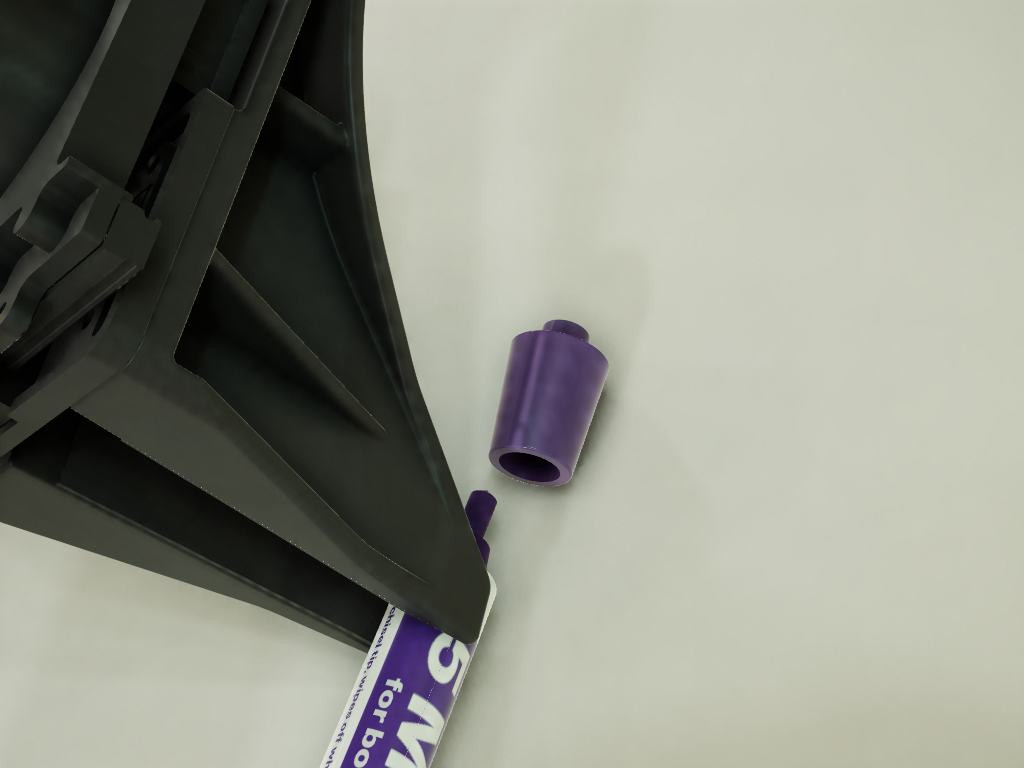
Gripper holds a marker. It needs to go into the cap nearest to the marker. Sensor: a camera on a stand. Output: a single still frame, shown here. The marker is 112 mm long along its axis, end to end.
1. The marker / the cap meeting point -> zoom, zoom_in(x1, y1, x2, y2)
zoom_in(400, 370, 600, 570)
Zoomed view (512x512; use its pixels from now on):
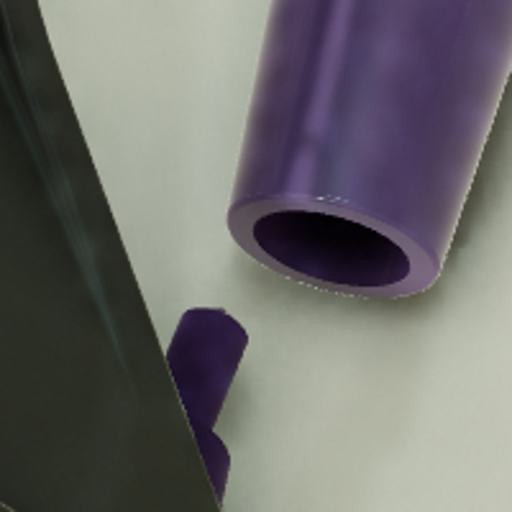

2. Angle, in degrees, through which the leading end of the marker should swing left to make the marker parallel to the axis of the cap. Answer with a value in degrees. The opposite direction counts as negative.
5

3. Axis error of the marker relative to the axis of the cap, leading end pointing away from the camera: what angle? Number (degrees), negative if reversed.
11

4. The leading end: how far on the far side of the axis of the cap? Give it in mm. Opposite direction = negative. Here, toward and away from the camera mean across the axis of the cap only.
4.7

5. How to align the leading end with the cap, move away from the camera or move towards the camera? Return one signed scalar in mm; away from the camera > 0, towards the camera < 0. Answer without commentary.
-4.7
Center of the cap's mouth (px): (331, 249)
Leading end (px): (223, 308)
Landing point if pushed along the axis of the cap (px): (239, 251)
